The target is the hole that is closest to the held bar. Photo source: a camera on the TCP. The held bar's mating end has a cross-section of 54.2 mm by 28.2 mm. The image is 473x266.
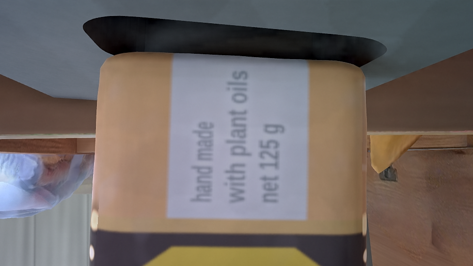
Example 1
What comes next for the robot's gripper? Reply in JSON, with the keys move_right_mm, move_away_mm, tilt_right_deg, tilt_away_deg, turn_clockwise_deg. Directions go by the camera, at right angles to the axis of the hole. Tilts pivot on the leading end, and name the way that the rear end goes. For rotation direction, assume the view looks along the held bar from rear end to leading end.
{"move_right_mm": 0.2, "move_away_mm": -5.5, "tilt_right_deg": -2, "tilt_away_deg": 0, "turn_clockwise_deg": 3}

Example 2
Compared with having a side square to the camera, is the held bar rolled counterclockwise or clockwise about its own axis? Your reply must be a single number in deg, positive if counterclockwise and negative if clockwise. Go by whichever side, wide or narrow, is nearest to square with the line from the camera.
-3

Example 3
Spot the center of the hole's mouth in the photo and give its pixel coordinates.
[235, 51]

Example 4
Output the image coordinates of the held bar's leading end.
[234, 64]

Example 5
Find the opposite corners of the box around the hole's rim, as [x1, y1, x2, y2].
[84, 15, 386, 74]

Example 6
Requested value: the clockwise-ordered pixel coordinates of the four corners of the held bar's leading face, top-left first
[100, 43], [369, 54], [330, 80], [129, 72]

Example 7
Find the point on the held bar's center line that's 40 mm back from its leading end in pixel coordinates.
[229, 251]

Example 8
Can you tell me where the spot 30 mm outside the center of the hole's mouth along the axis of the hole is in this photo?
[228, 200]

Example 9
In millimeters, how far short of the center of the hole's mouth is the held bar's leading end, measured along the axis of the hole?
1.4 mm

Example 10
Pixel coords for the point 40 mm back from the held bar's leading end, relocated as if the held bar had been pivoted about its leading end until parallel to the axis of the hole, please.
[224, 251]

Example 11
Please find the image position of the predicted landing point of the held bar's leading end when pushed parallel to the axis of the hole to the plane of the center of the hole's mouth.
[234, 58]
